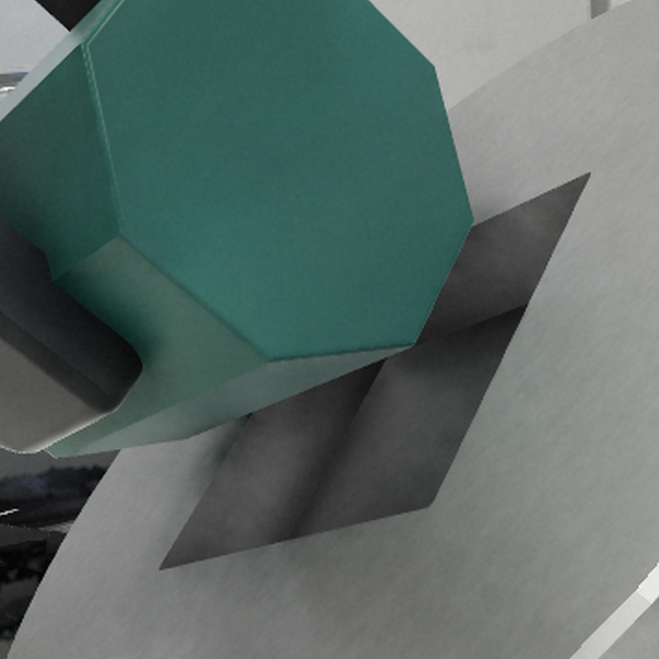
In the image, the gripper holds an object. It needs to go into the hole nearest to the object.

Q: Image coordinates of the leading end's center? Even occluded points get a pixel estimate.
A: [318, 339]
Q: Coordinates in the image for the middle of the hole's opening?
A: [365, 379]
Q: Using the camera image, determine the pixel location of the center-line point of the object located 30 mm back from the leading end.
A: [92, 142]
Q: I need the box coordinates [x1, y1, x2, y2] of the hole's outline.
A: [156, 170, 592, 571]
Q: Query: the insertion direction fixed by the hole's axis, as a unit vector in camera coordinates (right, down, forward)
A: [0.69, 0.65, 0.32]
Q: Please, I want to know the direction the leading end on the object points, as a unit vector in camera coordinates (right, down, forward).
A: [0.71, 0.62, 0.32]
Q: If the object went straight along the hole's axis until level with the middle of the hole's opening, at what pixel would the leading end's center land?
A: [335, 355]
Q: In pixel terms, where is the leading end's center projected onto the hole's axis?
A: [347, 362]
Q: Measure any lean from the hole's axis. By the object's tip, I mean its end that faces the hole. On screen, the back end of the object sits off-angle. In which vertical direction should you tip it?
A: Up
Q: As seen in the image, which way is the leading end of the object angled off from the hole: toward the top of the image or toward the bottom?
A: top
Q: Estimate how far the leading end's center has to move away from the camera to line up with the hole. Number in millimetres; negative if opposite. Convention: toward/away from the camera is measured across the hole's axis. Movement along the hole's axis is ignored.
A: -11
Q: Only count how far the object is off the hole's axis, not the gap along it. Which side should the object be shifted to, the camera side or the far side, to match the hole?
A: The camera side, 11 mm.
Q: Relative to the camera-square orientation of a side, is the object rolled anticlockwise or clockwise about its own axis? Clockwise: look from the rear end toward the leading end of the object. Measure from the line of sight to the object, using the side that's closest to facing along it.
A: Anticlockwise
